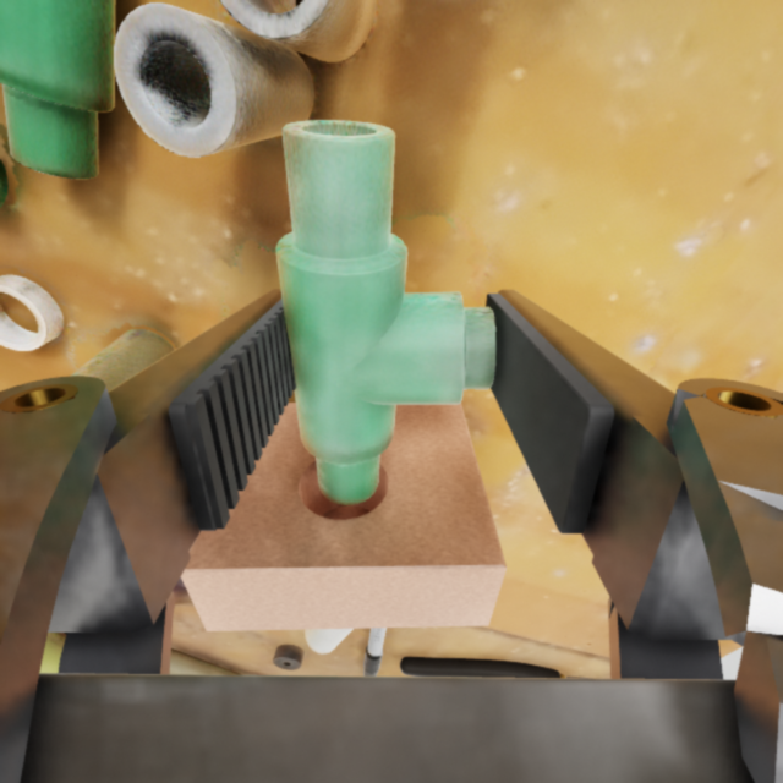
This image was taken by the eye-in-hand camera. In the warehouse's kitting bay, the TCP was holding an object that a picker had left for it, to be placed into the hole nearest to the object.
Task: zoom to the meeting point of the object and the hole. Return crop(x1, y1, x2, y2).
crop(160, 210, 570, 620)
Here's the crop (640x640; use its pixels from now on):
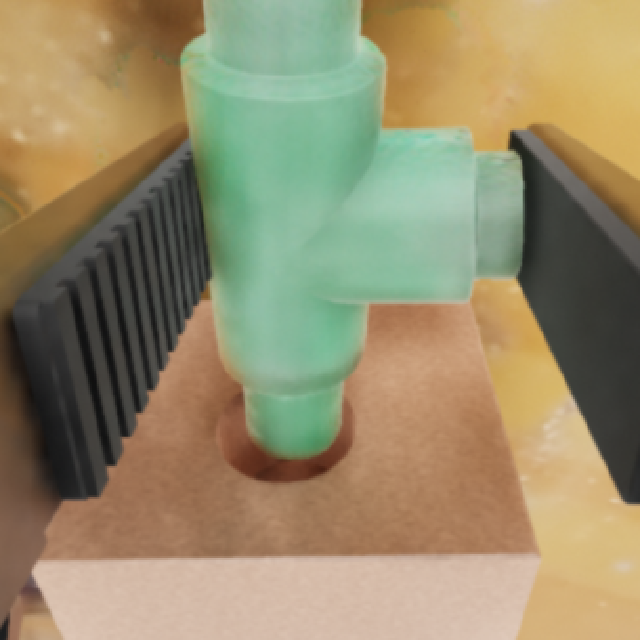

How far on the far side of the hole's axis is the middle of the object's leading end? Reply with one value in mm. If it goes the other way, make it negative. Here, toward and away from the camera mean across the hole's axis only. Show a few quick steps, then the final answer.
Leading end at (294, 421), hole at (286, 425)
Gap along the axis ≈ 1.2 mm
Pushed straight in, it lands at (294, 425)
Its miss has a component of 0.9 px to the near side
Scale that way ≈ 3.52 px/mm
Offset = 0.9 / 3.52 = 0.3 mm
Answer: -0.3

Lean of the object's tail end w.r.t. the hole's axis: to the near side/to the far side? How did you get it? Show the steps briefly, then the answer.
Leading end at (294, 421)
50 mm back along its center line: (286, 231)
If it were straight, that would be at (283, 215)
The difference has a component of 14.5 px to the near side
At about 3.02 px/mm, that's 14.5 / 3.02 = 4.8 mm
Its tail end leans asin(4.8 / 50) = 6° that way, so its leading end points to the far side
Answer: near side

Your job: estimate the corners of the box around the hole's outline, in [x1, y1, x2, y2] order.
[215, 377, 356, 482]

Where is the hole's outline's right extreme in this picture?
(356, 419)

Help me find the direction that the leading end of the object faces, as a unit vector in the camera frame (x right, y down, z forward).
[-0.04, 0.76, 0.65]

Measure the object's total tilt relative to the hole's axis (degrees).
6
